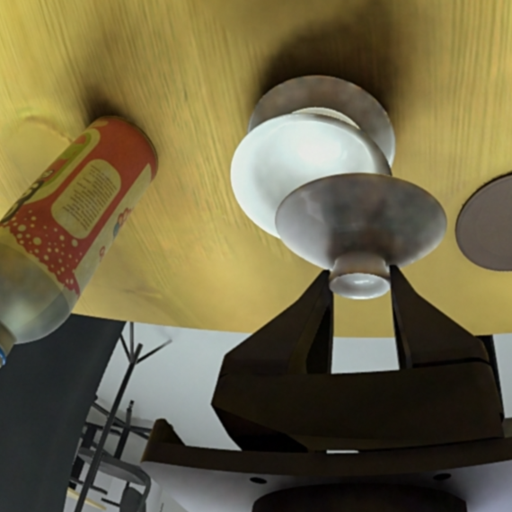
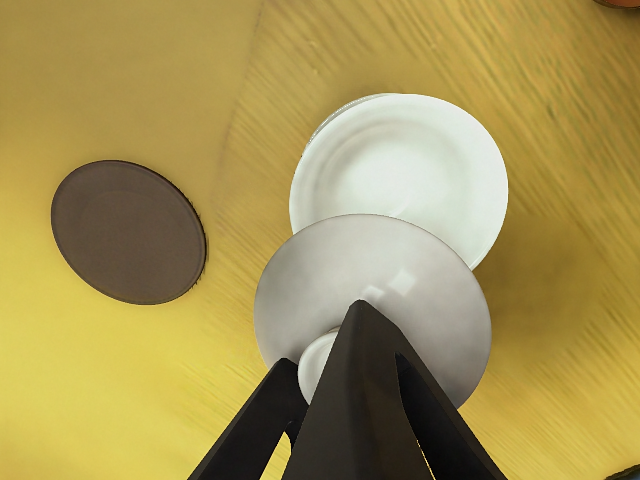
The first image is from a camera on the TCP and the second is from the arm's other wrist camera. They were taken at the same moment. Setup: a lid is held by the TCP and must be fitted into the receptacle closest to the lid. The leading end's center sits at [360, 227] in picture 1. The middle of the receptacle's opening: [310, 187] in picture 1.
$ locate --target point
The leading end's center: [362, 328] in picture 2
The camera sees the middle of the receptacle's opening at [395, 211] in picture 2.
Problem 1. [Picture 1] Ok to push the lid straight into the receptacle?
Not yet. Swing the lid's back end 4° to the left and 14° toward the viewer, pivoting on its leading end. Move the lid 26.6 mm to the left and 14.9 mm away from the viewer. Then slide it straight in.
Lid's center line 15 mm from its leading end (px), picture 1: [360, 257]
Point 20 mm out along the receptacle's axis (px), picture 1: [305, 211]
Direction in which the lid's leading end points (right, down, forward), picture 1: [0.04, -0.78, 0.62]
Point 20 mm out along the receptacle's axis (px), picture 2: [404, 228]
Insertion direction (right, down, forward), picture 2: [0.06, -0.37, 0.93]
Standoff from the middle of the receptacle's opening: 42.2 mm
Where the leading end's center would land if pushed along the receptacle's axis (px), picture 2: [356, 269]
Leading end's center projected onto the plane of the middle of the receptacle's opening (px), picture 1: [364, 172]
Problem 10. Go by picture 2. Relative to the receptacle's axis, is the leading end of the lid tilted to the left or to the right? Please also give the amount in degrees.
7° right
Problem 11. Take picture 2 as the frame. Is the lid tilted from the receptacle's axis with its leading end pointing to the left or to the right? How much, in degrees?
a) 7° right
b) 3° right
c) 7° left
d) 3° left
a
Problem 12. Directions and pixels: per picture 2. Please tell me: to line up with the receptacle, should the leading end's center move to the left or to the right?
Right
